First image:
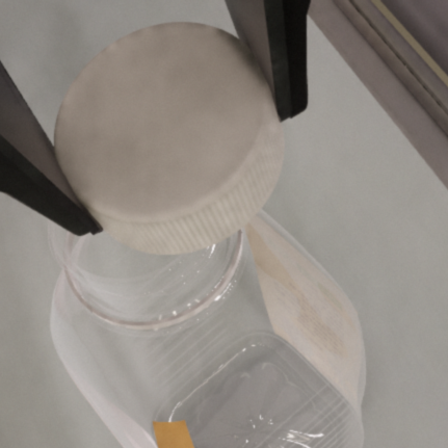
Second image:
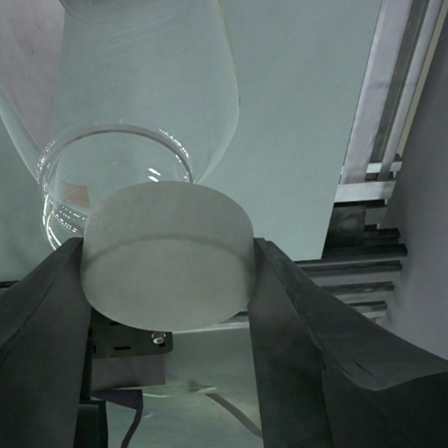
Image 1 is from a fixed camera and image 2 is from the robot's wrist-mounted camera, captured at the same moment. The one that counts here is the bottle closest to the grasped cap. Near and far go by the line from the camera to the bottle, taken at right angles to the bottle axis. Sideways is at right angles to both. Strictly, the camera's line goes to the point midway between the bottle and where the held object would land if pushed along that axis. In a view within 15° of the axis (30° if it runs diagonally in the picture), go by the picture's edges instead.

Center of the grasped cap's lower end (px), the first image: [179, 157]
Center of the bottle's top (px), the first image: [130, 204]
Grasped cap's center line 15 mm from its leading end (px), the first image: [157, 117]
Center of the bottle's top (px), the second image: [117, 231]
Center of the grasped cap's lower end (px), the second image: [169, 237]
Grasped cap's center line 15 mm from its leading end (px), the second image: [168, 287]
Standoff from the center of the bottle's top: 4.8 mm
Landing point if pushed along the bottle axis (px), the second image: [168, 224]
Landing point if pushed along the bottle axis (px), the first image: [184, 170]
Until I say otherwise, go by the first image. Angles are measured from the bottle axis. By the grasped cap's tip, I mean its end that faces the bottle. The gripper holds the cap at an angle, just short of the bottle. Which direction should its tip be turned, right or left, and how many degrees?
Left, 4 degrees
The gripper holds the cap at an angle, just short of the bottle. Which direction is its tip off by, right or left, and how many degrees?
Right, 4 degrees
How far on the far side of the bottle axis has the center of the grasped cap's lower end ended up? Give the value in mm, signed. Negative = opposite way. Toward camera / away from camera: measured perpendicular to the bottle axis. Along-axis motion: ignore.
1.9
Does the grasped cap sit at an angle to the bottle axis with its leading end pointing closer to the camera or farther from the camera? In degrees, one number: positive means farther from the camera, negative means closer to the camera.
5
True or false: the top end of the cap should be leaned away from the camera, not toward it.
True
